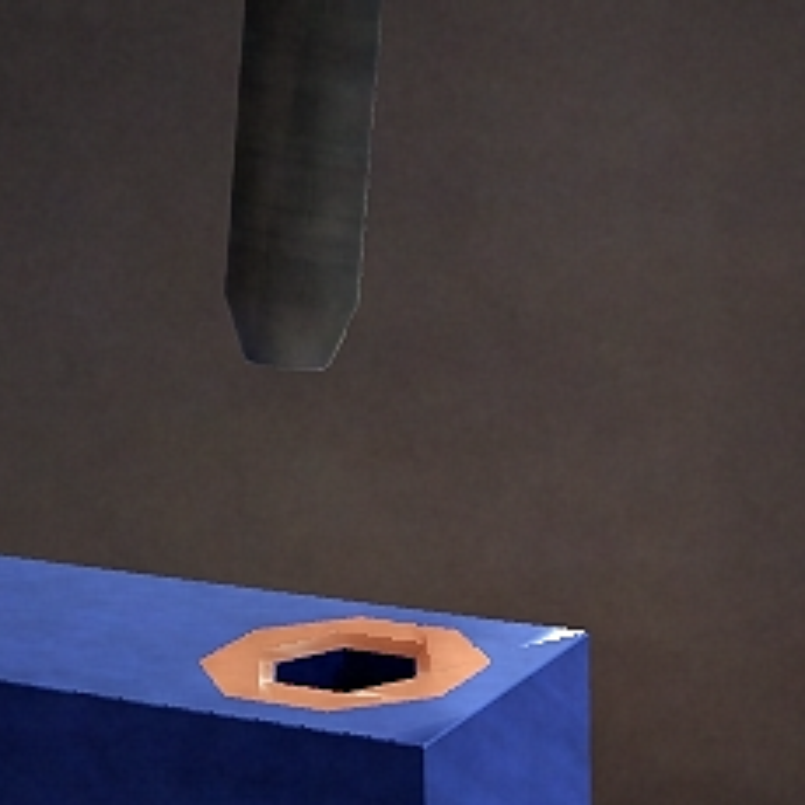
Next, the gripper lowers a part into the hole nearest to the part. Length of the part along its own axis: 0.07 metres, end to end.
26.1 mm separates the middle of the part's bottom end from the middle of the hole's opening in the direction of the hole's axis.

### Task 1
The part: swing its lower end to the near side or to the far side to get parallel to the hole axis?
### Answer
Far side
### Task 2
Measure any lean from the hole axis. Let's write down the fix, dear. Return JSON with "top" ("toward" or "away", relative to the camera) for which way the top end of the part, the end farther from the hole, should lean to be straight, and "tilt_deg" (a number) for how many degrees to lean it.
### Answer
{"top": "toward", "tilt_deg": 4}
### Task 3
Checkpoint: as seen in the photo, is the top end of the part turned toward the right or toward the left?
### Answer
right
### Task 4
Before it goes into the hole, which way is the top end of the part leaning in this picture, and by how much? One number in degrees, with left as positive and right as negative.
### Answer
-7°
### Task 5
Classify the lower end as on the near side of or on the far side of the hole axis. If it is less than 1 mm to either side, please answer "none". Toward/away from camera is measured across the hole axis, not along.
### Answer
Near side
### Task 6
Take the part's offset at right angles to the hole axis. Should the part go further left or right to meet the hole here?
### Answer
right
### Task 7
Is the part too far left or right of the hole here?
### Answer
left
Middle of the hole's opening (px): (344, 661)
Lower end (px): (286, 364)
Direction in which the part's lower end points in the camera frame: [-0.10, 0.97, 0.23]
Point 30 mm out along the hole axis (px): (331, 293)
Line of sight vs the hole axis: 72°
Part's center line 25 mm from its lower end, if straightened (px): (272, 23)
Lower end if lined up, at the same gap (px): (333, 343)
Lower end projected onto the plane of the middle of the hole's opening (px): (300, 692)
